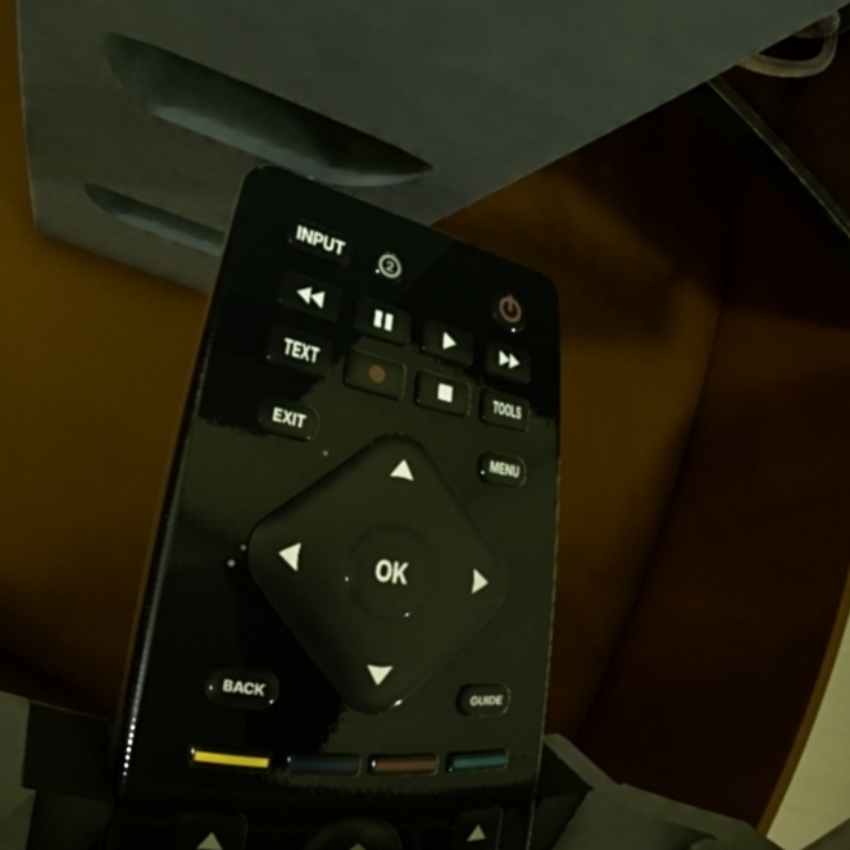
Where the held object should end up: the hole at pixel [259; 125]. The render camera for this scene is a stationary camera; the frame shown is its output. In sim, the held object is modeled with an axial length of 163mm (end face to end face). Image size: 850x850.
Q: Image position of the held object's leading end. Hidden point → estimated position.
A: (391, 247)

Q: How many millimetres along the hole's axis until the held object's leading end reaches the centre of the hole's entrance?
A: 14 mm

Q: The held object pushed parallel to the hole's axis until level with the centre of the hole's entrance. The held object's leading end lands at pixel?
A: (407, 171)

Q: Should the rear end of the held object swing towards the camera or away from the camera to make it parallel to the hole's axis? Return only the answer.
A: away

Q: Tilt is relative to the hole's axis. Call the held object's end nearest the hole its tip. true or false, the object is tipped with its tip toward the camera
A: false

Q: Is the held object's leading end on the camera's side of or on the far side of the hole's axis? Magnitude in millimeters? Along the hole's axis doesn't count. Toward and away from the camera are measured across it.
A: far side, 3 mm

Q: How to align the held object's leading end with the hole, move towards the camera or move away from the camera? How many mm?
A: towards, 3 mm

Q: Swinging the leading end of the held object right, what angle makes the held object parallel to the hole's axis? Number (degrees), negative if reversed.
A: 3

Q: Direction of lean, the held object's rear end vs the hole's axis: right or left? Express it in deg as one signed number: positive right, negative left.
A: 3
